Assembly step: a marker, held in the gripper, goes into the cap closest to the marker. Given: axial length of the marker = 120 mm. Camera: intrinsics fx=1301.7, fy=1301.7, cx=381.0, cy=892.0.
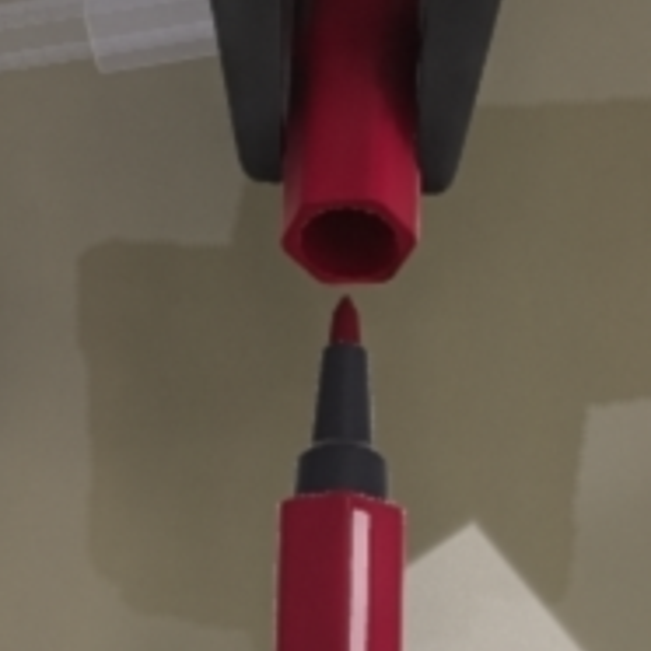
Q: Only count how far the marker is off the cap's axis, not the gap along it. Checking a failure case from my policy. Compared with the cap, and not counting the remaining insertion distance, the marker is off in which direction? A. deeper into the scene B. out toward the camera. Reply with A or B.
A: B
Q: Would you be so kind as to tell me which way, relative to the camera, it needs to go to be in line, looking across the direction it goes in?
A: Away from the camera
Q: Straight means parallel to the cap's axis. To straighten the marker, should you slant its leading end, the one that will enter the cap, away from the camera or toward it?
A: away
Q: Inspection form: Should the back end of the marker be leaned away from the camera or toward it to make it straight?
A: The back end should be leaned 11° toward the camera.
